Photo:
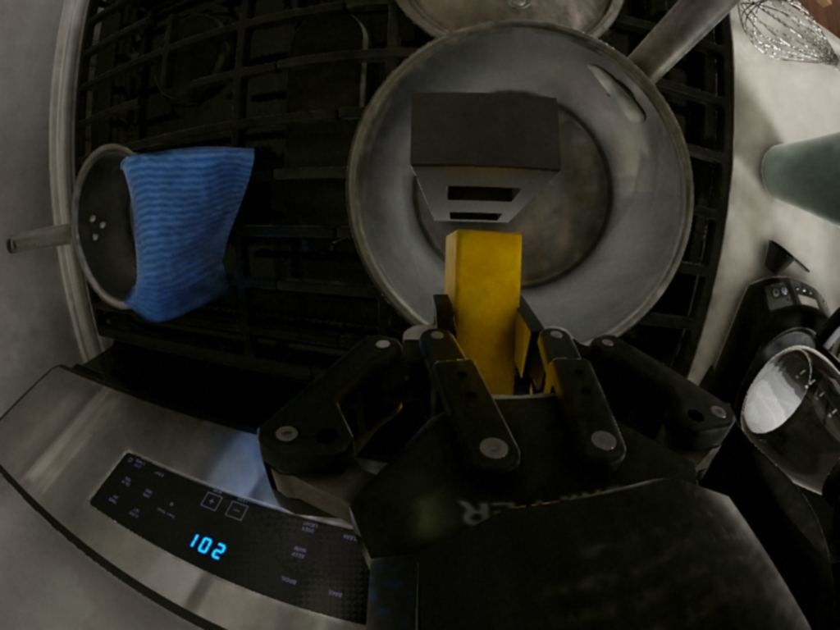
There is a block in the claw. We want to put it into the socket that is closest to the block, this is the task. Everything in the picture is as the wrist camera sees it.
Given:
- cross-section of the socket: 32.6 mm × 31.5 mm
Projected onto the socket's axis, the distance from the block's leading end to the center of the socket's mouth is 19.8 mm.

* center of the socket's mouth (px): (481, 194)
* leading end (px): (481, 234)
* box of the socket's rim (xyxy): [445, 185, 521, 201]
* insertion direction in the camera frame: [0.02, -0.99, -0.11]
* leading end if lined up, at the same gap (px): (481, 235)
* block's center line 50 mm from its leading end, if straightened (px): (478, 346)
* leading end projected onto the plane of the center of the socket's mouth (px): (482, 190)
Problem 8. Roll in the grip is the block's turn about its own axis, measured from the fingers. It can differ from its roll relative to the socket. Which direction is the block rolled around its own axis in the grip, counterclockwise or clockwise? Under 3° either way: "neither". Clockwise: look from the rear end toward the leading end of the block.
clockwise
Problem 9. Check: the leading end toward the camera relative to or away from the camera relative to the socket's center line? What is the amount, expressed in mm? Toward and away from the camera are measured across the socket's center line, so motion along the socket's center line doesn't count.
Hard to tell from this view: somewhere between 14.0 mm toward and 4.0 mm toward. I'd look again from closer, or from another side.
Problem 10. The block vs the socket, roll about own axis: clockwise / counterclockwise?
clockwise
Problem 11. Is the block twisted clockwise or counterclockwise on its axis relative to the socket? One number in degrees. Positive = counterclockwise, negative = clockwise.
-11
